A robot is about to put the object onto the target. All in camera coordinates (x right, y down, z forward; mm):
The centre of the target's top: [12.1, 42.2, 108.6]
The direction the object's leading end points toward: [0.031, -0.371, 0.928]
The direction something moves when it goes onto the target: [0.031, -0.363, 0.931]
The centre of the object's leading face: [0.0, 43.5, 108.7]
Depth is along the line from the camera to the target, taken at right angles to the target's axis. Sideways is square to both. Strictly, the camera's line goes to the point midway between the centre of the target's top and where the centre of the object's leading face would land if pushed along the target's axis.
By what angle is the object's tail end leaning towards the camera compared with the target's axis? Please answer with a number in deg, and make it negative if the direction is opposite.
0
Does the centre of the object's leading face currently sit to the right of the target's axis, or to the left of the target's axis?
left
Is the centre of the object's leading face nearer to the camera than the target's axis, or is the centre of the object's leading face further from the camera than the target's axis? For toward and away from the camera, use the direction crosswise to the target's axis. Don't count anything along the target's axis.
further
